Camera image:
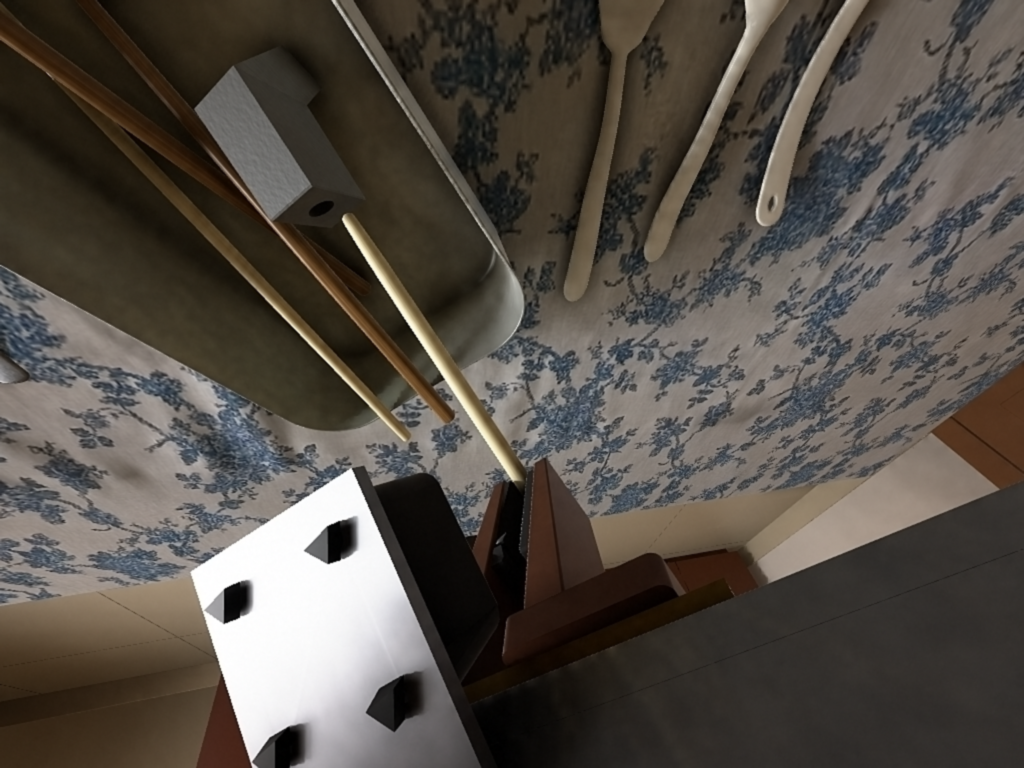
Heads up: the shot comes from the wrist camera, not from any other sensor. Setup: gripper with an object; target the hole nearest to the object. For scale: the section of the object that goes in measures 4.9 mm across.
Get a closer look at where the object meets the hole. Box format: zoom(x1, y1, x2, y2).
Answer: zoom(280, 160, 420, 300)
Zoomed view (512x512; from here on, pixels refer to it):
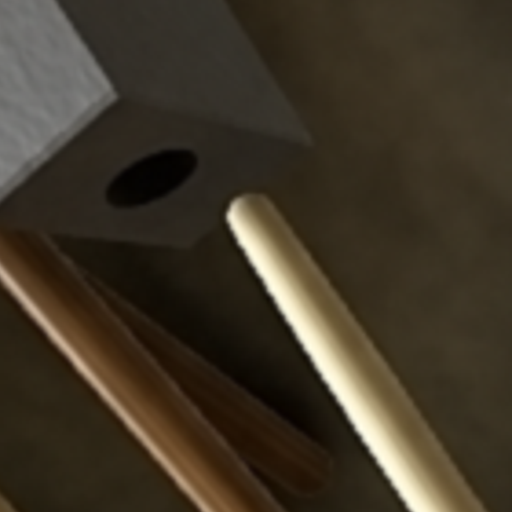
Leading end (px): (244, 204)
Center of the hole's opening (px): (151, 178)
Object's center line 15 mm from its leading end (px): (349, 362)
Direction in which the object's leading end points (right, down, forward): [-0.55, -0.83, -0.07]
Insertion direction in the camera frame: [-0.51, -0.84, -0.18]
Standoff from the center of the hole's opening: 4.9 mm
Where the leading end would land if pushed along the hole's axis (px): (208, 149)
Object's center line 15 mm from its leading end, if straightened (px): (350, 369)

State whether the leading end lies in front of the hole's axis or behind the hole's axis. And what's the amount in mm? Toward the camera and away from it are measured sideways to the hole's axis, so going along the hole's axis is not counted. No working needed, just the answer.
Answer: Behind, 0.1 mm

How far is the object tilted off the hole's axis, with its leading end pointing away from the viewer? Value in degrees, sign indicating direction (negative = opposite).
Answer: +7
